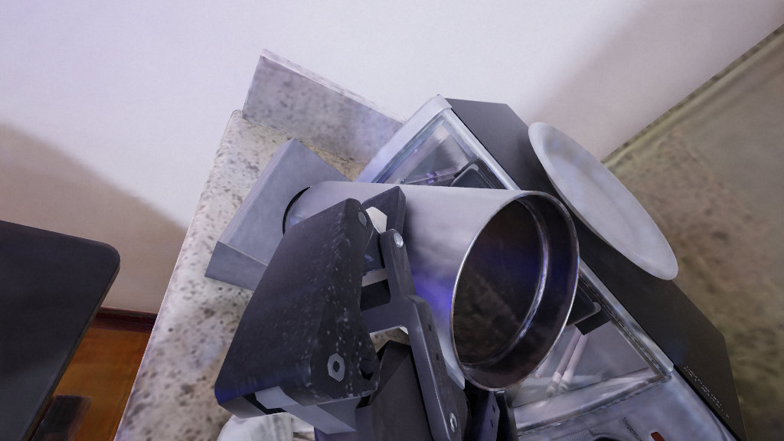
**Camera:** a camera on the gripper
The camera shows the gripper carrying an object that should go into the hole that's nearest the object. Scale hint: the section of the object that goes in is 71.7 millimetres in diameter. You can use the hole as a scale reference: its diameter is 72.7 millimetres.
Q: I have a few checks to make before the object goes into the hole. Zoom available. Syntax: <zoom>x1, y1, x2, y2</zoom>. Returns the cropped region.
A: <zoom>190, 51, 580, 441</zoom>
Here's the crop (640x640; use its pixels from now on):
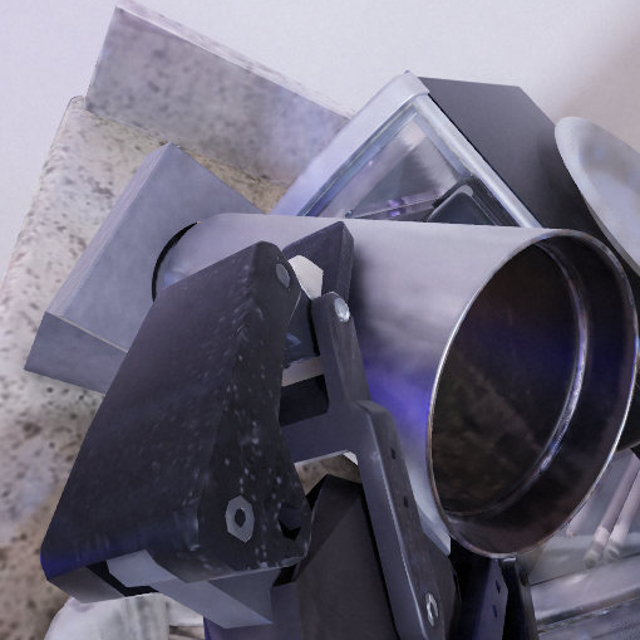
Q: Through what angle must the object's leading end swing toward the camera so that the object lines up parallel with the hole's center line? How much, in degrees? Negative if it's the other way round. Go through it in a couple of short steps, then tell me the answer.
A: Leading end at [231, 280]
50 mm back along its center line: [276, 297]
If it were straight, that would be at [281, 281]
The difference has a component of 3.8 px toward the camera
At about 1.92 px/mm, that's 3.8 / 1.92 = 2.0 mm
Its rear end leans asin(2.0 / 50) = 2° that way, so its leading end points away from the camera
So: +2
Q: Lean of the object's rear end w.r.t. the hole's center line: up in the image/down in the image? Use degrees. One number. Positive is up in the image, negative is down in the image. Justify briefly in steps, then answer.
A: Leading end at [231, 280]
50 mm back along its center line: [276, 297]
If it were straight, that would be at [281, 281]
The difference has a component of 15.3 px down in the image
At about 2.23 px/mm, that's 15.3 / 2.23 = 6.9 mm
Its rear end leans asin(6.9 / 50) = 8° that way, so its leading end points up in the image
So: -8
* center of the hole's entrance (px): [219, 287]
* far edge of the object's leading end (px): [289, 283]
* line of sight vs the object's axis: 25°
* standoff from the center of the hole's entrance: 10.9 mm
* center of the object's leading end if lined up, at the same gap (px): [228, 287]
